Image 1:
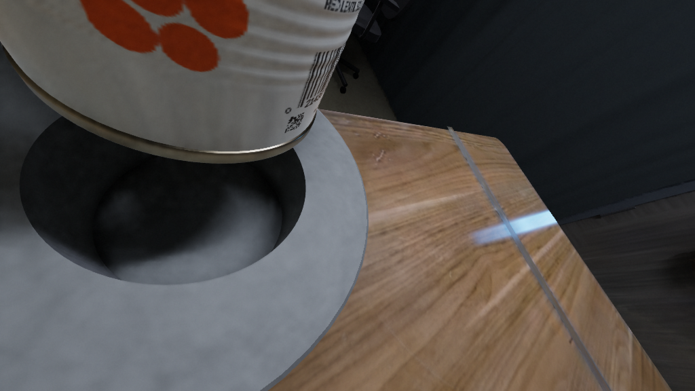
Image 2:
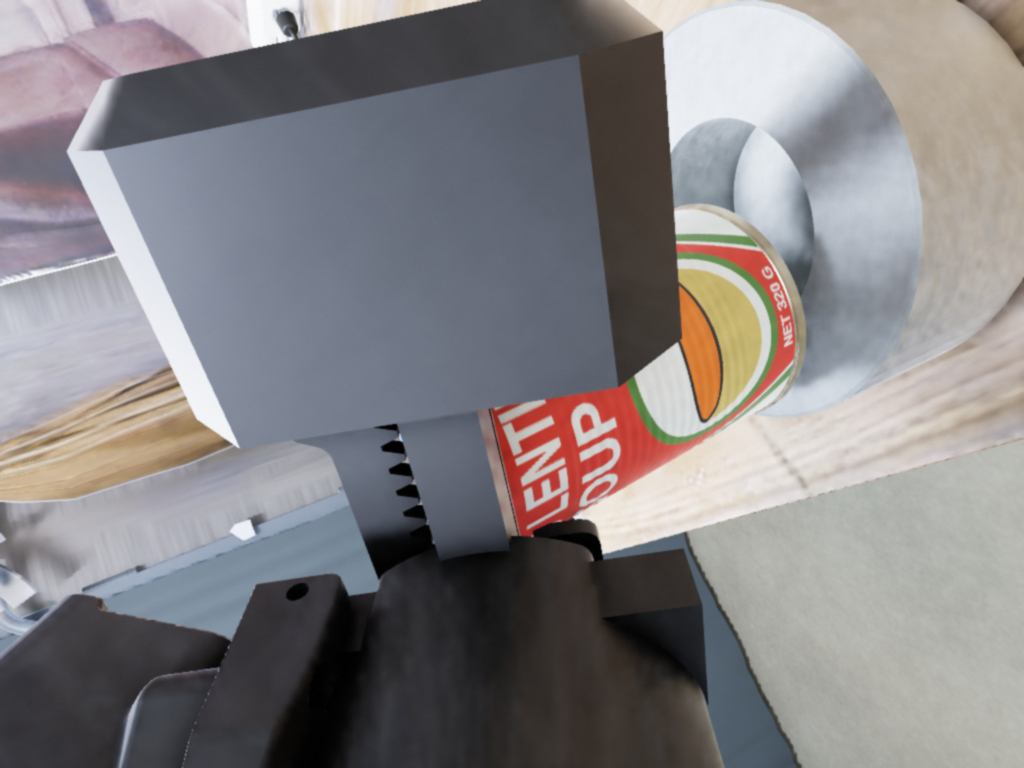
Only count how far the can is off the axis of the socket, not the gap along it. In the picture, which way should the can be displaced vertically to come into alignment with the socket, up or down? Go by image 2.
Up

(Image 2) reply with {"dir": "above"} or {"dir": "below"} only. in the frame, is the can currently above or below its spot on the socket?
{"dir": "below"}

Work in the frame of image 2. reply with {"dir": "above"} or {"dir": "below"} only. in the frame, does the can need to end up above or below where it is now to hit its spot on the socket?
{"dir": "above"}

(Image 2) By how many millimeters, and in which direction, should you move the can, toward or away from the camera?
3 mm away from the camera

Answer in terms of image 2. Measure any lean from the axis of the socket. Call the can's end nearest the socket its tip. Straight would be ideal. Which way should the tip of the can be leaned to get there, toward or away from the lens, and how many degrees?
Toward the lens, 2°

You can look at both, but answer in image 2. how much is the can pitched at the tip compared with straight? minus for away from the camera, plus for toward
-2°

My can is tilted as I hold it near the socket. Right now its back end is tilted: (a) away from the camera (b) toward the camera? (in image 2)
b

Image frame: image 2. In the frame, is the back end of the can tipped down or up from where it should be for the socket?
down

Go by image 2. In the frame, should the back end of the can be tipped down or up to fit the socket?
up
